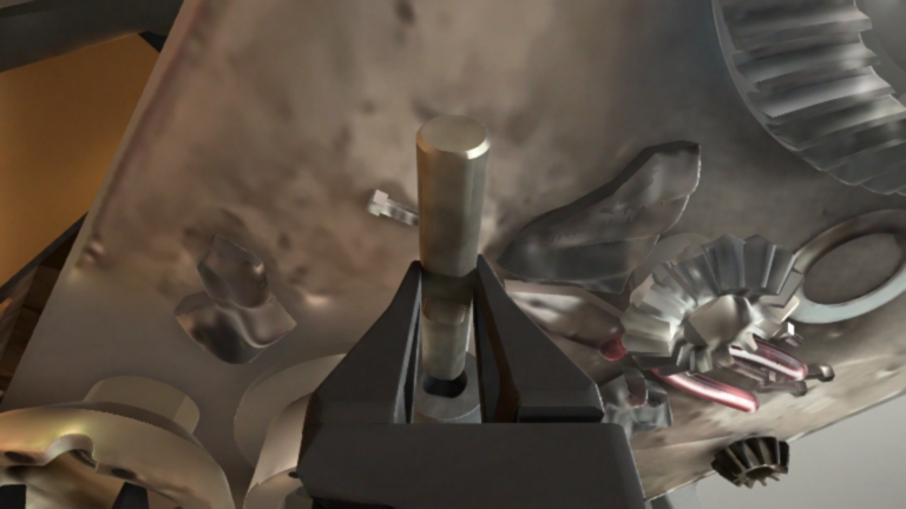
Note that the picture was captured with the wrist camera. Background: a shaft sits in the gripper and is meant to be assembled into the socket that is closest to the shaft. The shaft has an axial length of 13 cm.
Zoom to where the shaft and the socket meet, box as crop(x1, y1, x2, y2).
crop(300, 180, 560, 440)
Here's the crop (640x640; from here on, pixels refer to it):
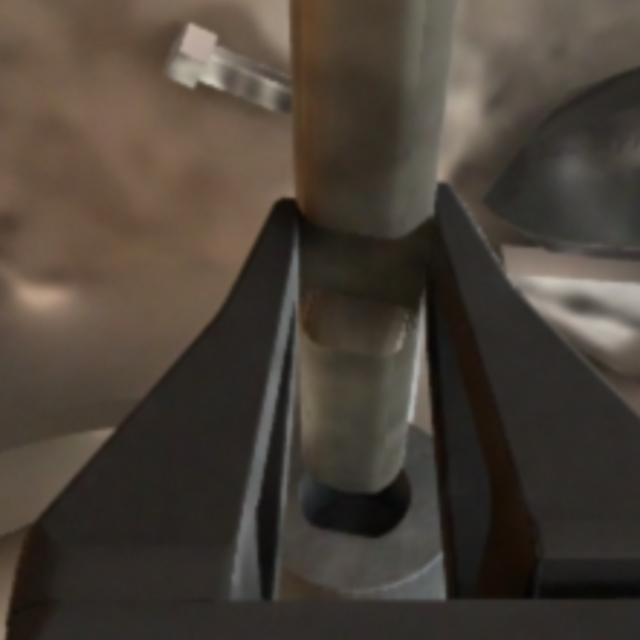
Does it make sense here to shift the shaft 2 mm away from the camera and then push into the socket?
Not yet. That move goes the wrong way. Swing the shaft's rear end 12° away from the camera, pivoting on its leading end. Shift the shaft 2 mm towards the camera. Then push it straight in.
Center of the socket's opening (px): [354, 492]
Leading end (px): [353, 452]
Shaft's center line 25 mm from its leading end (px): [356, 386]
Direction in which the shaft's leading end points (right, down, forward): [-0.04, 0.65, 0.76]
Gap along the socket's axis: 10 mm
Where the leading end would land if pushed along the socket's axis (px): [353, 484]
